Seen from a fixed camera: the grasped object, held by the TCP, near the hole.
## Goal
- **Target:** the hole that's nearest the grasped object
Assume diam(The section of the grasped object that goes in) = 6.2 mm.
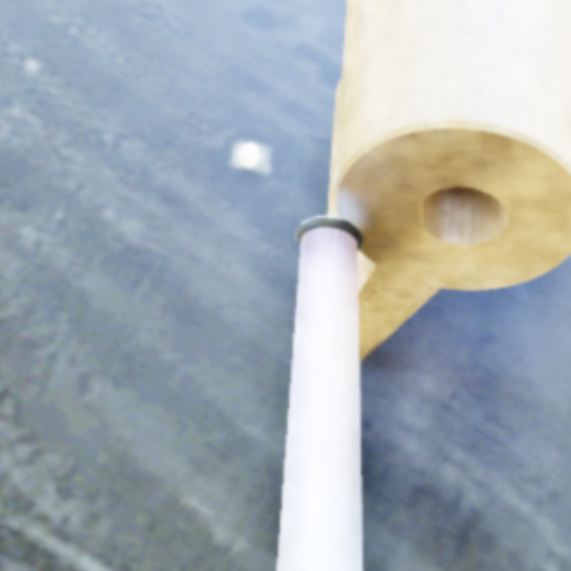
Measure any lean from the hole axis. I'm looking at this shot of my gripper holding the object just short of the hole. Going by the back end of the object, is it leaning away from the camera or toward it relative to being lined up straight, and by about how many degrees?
Away from the camera, 4°

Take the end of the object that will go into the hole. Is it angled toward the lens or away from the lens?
Toward the lens

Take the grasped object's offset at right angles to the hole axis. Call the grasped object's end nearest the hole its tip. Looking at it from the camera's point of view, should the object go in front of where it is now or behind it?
front

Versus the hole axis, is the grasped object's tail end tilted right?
Yes

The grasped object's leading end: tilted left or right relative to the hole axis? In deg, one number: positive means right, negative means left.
-2
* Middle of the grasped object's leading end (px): (329, 234)
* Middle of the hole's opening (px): (462, 216)
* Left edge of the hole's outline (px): (417, 212)
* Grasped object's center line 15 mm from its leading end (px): (325, 385)
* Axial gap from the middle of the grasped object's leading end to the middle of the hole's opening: 0.1 cm
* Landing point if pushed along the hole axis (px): (330, 222)
